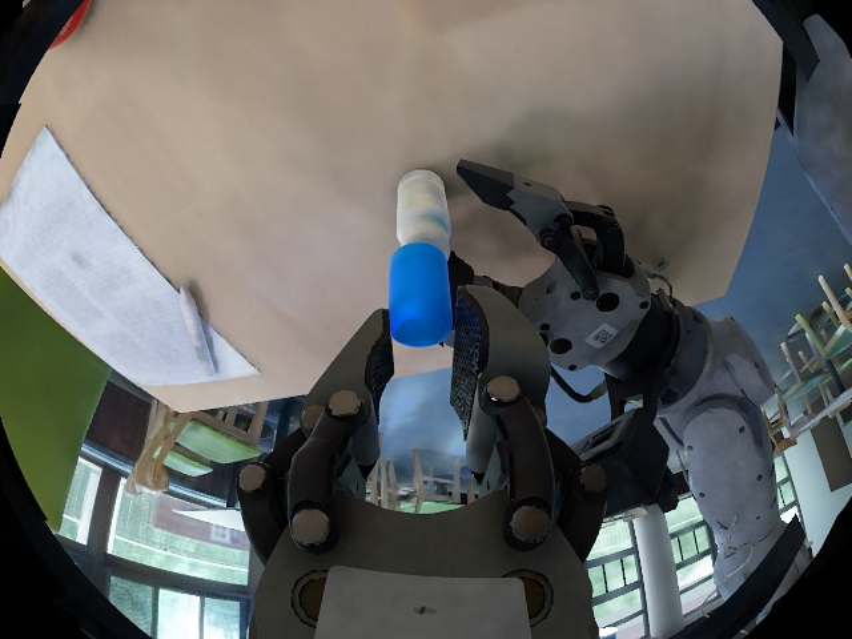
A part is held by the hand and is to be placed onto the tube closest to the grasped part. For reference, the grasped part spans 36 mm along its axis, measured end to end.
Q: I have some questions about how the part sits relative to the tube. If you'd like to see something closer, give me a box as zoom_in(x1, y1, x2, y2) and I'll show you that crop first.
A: zoom_in(340, 220, 480, 360)
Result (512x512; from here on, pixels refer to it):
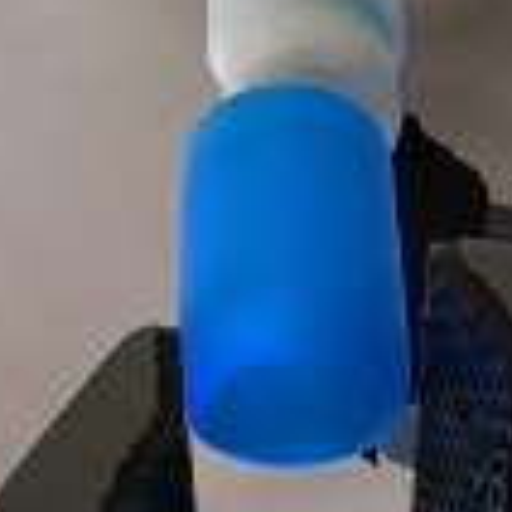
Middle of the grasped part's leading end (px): (286, 161)
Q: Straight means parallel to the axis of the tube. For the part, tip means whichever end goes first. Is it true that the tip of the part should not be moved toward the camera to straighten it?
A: Yes
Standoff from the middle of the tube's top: 5 mm
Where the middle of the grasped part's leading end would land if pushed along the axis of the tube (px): (284, 133)
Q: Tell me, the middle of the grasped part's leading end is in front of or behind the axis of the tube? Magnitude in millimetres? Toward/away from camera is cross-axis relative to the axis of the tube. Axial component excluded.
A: 0 mm
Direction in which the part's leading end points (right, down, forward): [-0.04, -0.80, 0.60]
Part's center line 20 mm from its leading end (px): (290, 291)
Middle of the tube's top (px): (313, 129)
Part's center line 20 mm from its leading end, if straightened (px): (291, 285)
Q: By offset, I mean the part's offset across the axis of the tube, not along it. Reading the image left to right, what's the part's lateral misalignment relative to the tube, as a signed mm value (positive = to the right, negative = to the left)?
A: -3 mm
